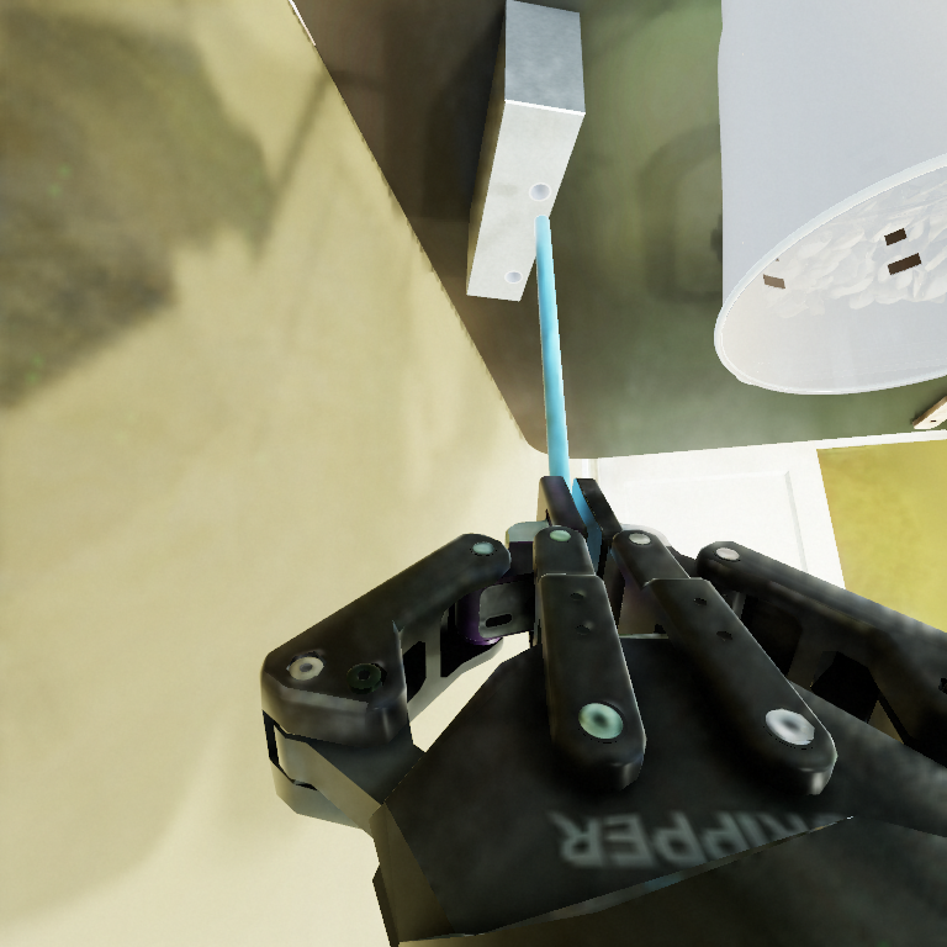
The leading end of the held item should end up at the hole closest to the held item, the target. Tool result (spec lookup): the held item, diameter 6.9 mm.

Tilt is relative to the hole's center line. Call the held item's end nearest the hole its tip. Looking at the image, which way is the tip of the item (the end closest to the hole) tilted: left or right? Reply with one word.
left

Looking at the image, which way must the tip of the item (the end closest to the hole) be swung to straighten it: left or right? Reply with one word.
right

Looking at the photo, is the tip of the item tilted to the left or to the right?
To the left.

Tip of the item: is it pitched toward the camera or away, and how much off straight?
Away, 7°
